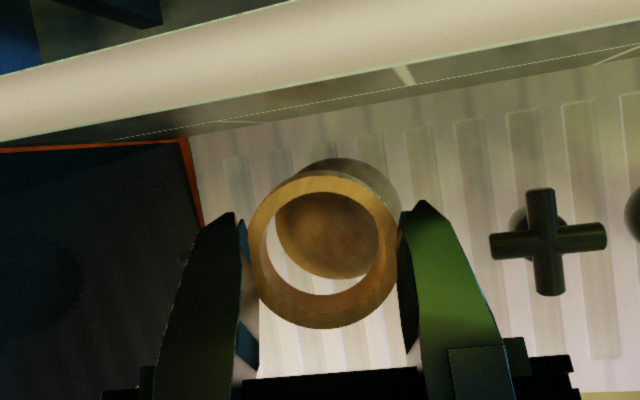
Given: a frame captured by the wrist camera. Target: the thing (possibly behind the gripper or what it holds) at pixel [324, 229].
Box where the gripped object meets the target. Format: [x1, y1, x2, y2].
[190, 140, 400, 350]
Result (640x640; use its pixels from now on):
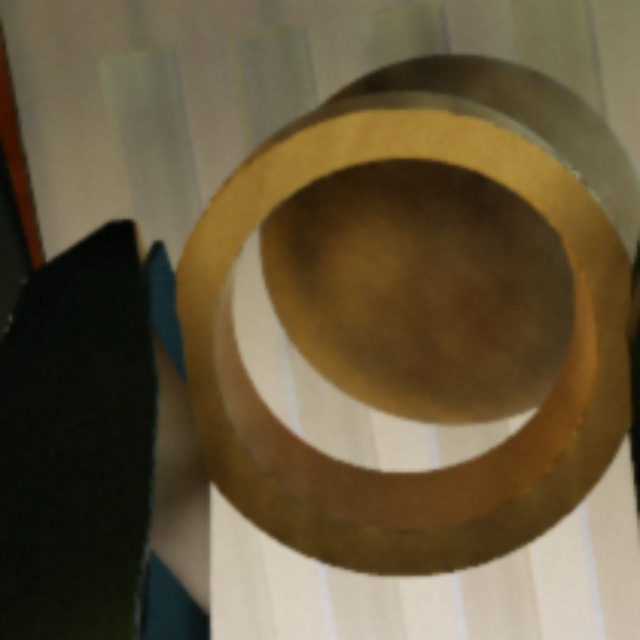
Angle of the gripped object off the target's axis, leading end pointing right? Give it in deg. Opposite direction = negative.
-13
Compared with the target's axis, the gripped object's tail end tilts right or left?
right
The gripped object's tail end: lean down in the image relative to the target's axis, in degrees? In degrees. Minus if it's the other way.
0
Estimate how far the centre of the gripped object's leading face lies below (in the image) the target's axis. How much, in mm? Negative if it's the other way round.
2
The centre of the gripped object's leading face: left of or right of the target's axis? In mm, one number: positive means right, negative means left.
1
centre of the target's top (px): (409, 271)
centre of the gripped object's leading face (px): (404, 307)
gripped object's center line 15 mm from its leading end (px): (405, 346)
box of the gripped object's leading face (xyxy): [187, 90, 621, 515]
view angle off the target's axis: 17 degrees
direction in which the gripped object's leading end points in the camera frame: [0.00, -0.14, 0.99]
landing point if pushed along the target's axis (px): (414, 297)
